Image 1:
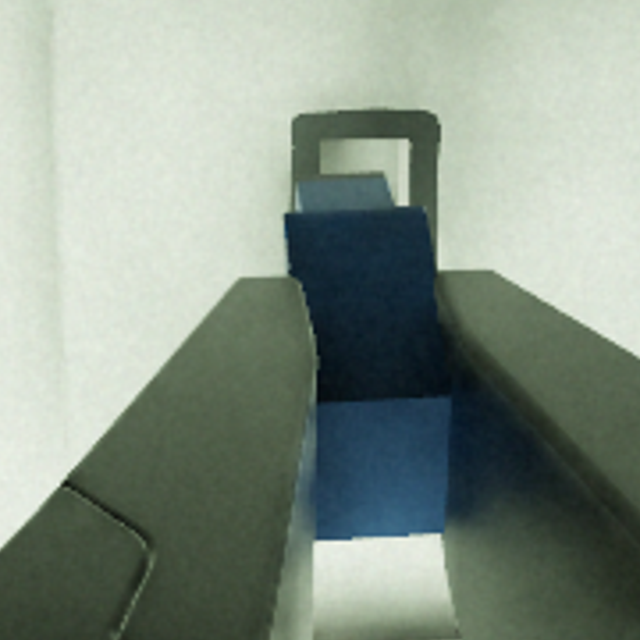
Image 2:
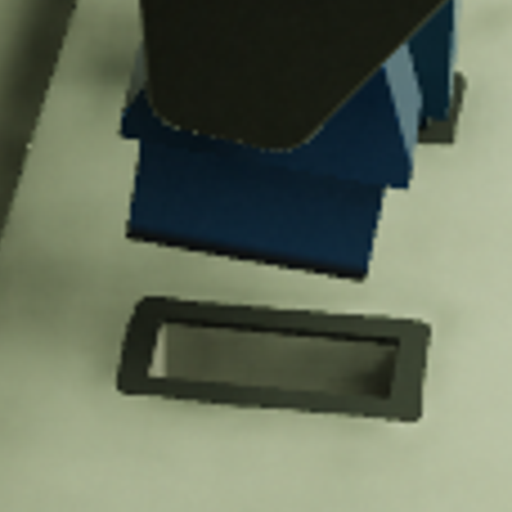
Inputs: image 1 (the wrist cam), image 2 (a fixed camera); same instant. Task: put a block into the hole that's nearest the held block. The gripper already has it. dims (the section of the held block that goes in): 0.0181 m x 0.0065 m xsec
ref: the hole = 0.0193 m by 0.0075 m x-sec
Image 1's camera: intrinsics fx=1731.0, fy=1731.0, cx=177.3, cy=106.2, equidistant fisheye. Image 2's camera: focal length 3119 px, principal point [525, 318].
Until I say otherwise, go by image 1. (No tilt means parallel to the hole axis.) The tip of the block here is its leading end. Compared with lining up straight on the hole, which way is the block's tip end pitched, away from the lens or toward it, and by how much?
Toward the lens, 8°
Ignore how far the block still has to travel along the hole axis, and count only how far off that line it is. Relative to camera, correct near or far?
Far
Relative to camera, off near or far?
Near
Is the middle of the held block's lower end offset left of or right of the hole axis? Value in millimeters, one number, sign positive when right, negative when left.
-2
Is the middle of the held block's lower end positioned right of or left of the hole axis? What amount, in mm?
Left, 2 mm
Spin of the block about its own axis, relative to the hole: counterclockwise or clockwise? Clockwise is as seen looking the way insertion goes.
Counterclockwise
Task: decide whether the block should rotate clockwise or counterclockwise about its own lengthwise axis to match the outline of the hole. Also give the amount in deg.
Clockwise, 2°
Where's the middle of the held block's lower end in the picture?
[341, 288]
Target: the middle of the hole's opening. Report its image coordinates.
[364, 254]
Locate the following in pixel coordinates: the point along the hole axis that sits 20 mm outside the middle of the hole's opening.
[389, 332]
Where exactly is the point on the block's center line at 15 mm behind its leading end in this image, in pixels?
[361, 385]
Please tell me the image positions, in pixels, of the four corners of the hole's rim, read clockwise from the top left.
[318, 139], [411, 137], [407, 364], [317, 366]
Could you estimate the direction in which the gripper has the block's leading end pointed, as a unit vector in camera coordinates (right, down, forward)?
[0.00, -0.33, 0.95]
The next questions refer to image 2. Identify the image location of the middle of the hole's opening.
[274, 357]
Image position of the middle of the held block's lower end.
[250, 234]
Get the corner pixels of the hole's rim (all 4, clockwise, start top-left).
[161, 315], [400, 338], [390, 400], [145, 376]
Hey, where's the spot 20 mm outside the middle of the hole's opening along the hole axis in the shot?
[277, 155]
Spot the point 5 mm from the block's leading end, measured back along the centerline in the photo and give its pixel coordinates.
[260, 182]
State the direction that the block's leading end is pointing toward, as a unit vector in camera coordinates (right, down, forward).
[-0.20, 0.75, 0.63]
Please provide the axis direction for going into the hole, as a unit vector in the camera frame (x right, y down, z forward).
[-0.06, 0.76, 0.64]
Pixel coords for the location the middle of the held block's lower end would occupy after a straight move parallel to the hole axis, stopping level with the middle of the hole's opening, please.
[249, 379]
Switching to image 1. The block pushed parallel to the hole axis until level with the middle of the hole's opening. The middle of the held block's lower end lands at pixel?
[328, 235]
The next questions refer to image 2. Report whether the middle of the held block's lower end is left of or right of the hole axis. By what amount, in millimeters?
Left, 2 mm
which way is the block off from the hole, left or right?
left
